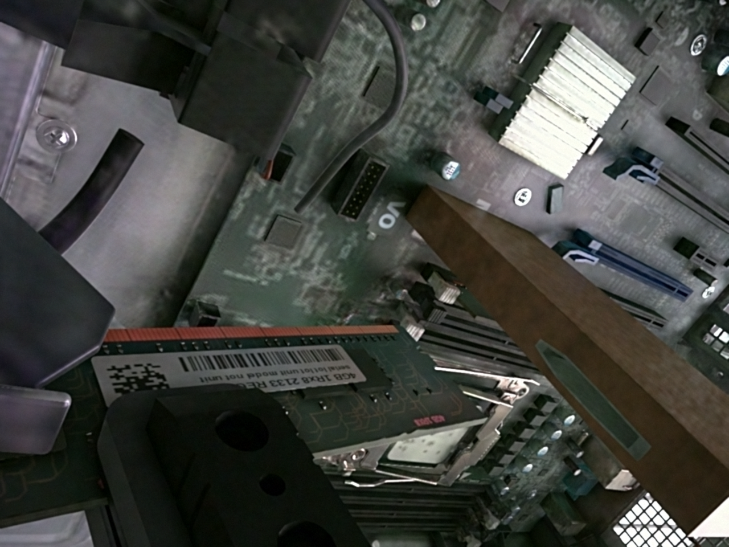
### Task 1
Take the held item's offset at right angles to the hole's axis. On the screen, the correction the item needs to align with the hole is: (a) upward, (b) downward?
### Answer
(a) upward
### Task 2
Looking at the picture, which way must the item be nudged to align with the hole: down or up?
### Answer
Up
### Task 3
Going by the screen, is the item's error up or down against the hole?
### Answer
The error is down on the screen.
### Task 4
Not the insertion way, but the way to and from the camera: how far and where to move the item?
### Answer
12.4 mm closer to the camera
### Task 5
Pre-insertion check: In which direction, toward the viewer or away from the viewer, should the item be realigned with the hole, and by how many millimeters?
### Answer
Toward the viewer, 12.4 mm
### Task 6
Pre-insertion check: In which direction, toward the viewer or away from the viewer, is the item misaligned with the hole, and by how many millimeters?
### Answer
Away from the viewer, 12.4 mm
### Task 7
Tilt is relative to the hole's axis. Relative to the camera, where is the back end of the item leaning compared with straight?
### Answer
Toward the camera
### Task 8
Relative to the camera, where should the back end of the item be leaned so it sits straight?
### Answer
Away from the camera
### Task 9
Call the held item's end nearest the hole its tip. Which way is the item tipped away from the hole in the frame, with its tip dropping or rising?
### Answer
rising
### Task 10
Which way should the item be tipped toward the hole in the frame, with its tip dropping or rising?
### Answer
dropping
